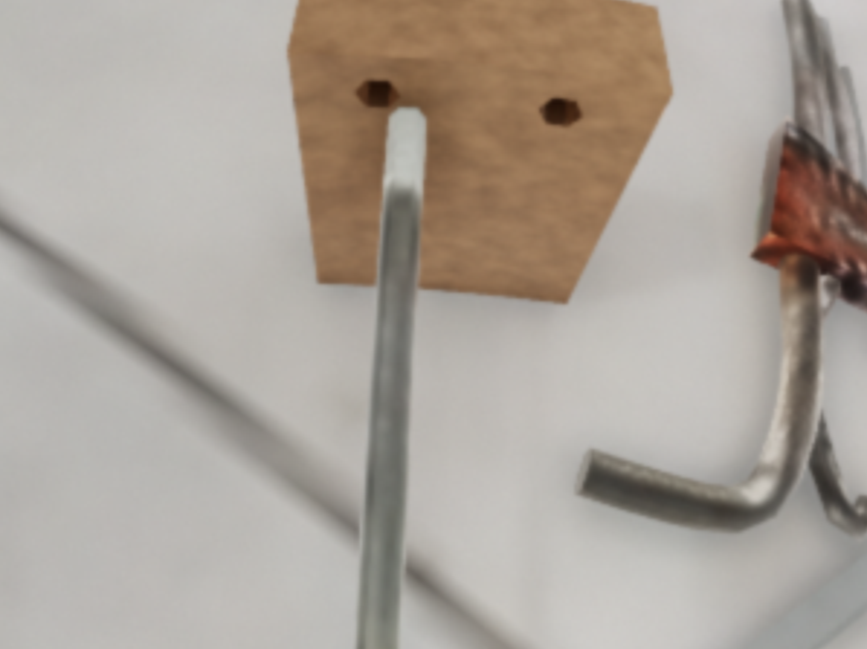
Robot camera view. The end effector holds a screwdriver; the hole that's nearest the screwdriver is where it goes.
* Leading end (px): [407, 117]
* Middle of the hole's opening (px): [377, 94]
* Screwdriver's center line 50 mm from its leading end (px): [391, 360]
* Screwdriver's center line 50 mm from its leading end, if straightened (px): [389, 362]
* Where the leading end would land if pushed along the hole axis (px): [408, 109]
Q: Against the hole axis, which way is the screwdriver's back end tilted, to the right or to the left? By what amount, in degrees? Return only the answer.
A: 0°
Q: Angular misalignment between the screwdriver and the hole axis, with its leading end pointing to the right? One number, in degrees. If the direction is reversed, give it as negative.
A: 0
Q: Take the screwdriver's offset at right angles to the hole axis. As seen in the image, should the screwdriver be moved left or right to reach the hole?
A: Left
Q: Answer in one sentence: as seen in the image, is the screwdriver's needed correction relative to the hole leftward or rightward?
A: Its needed correction is leftward.
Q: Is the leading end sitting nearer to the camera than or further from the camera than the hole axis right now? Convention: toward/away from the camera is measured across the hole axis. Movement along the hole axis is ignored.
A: Further
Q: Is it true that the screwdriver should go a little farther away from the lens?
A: No
